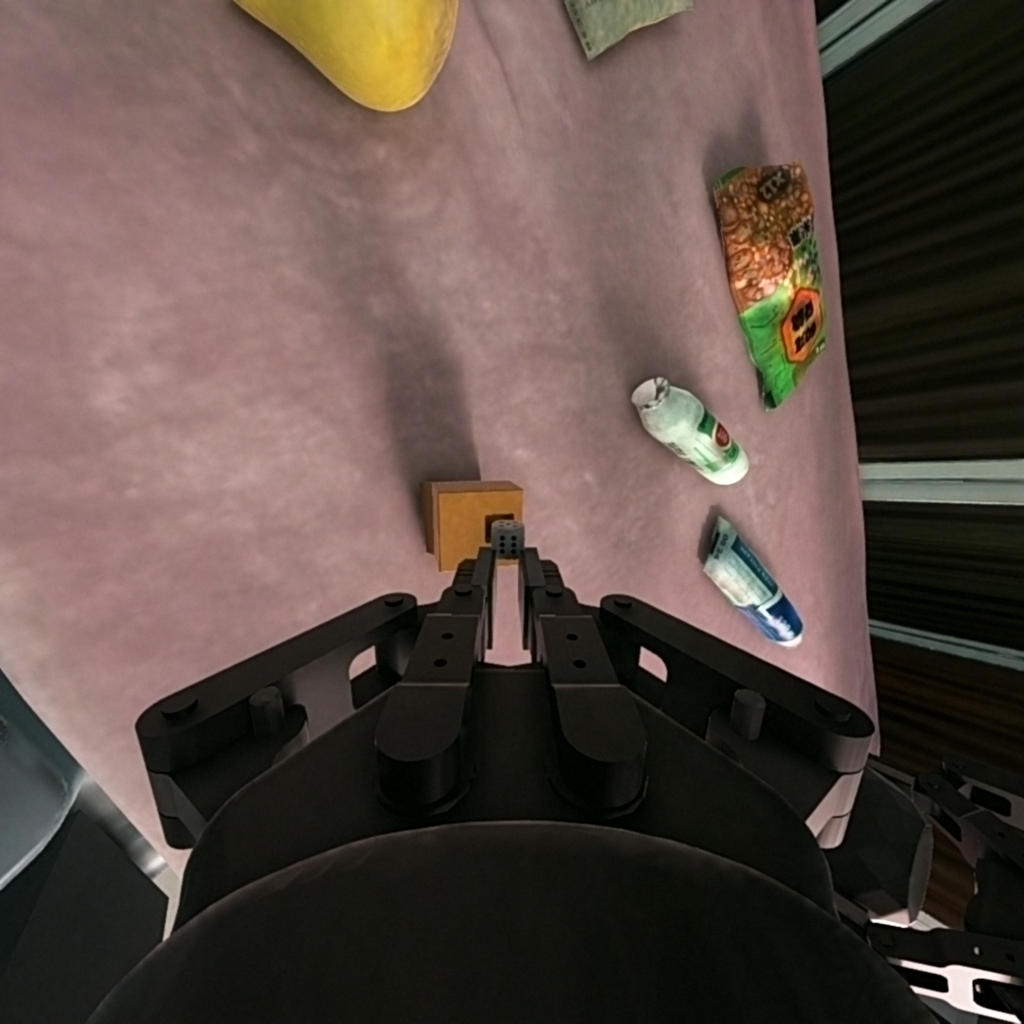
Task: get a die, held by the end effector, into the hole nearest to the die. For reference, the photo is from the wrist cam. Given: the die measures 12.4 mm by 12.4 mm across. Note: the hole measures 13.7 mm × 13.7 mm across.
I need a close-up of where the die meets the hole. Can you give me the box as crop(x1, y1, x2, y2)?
crop(440, 470, 550, 580)
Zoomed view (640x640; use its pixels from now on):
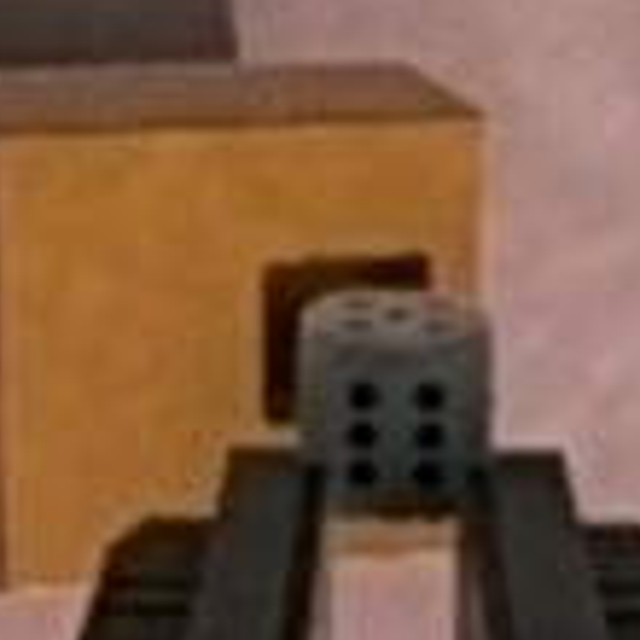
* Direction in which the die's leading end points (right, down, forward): [-0.01, -0.25, 0.97]
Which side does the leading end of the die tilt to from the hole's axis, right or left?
Right
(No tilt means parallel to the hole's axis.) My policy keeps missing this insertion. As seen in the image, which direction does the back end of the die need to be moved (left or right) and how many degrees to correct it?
Right, 16 degrees
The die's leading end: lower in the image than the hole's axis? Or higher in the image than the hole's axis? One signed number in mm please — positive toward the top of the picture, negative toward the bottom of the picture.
+5.0
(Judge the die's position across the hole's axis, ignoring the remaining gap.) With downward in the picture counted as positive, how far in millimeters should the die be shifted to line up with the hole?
+5.0 mm
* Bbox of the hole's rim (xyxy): [262, 251, 432, 428]
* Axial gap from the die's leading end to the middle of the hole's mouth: 24.9 mm
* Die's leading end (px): x=396, y=376
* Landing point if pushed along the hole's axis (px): x=310, y=282
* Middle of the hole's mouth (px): x=347, y=340
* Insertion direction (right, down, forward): [-0.28, -0.24, 0.93]
